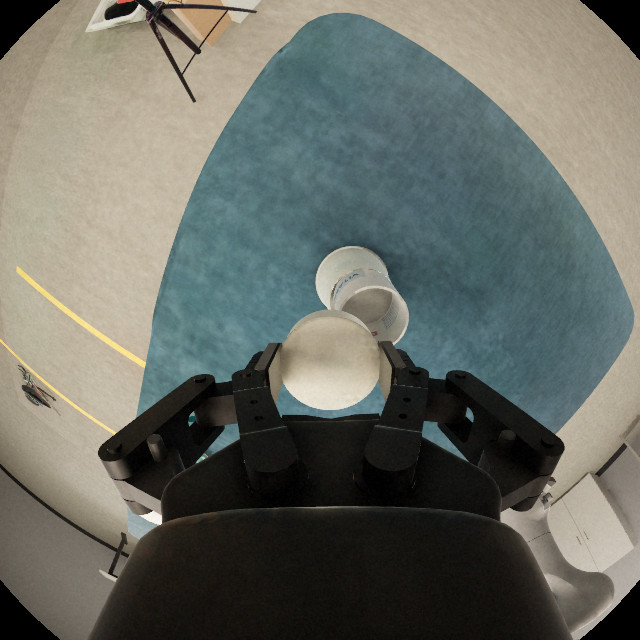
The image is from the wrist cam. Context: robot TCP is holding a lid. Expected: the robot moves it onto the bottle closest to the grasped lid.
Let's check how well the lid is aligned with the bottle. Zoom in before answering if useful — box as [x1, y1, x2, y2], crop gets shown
[180, 200, 420, 440]
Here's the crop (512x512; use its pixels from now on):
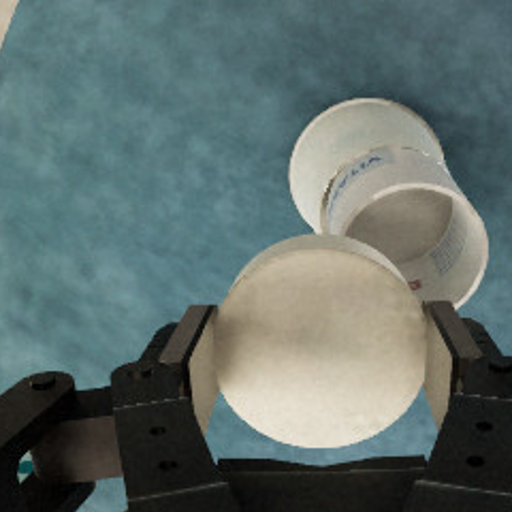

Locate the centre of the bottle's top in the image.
[412, 258]

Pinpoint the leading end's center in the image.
[319, 327]

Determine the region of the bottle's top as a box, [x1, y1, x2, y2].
[333, 182, 488, 326]

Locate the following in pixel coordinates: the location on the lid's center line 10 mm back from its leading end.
[320, 342]

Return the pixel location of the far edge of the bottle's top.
[423, 325]

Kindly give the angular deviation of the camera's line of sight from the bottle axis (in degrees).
26.4

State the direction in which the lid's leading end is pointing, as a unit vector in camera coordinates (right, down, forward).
[0.03, -0.27, 0.96]

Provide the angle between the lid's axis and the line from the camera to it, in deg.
22.2

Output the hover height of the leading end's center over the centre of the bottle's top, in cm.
2.46

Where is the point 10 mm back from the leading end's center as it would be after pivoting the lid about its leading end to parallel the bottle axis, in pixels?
[320, 347]

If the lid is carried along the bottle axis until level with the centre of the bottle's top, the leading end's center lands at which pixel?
[317, 286]

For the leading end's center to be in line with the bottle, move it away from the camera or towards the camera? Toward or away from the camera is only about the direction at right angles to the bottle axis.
Towards

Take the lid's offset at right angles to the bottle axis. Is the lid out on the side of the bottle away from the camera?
Yes

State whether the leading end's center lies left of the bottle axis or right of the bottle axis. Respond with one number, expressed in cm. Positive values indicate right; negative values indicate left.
-3.03

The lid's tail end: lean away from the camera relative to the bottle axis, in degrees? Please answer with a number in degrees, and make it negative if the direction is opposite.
-8.8

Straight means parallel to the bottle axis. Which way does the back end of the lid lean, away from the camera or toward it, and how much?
Toward the camera, 8.8 degrees.
